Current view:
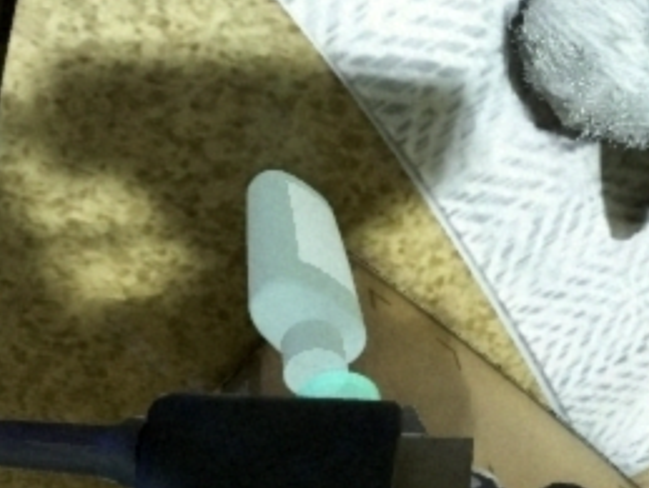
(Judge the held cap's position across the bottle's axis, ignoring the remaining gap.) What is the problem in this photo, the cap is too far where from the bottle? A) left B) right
B
